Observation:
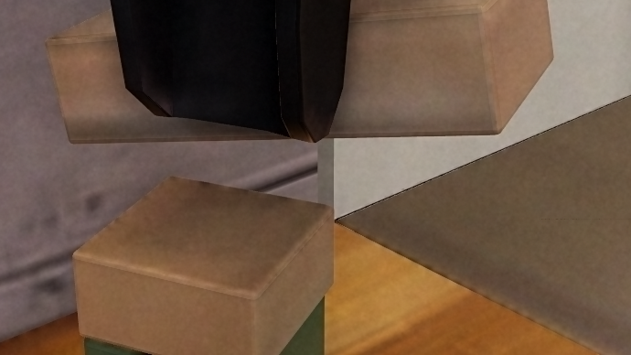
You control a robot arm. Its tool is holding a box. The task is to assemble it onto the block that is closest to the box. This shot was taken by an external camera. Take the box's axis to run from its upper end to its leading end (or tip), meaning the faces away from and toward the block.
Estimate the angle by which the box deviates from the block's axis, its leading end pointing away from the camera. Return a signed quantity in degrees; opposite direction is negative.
-5

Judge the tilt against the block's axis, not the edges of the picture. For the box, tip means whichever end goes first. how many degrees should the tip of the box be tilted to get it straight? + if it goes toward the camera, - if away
-5°

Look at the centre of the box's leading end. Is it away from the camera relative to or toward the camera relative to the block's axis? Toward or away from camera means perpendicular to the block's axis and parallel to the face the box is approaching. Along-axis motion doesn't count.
toward

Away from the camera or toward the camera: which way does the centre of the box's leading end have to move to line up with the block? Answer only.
away

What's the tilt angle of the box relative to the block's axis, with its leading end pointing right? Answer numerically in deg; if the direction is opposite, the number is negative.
9

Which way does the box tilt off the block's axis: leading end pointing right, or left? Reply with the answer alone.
right

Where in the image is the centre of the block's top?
[208, 227]

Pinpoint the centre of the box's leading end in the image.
[308, 103]

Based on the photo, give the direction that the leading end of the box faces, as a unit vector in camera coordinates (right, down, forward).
[0.18, 0.95, 0.26]

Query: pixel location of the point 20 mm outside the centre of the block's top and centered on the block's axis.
[202, 102]

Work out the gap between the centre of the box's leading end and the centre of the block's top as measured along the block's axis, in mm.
23.6 mm

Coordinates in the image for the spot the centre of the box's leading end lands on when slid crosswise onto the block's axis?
[201, 79]

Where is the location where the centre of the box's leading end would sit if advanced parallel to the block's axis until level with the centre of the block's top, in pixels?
[309, 260]
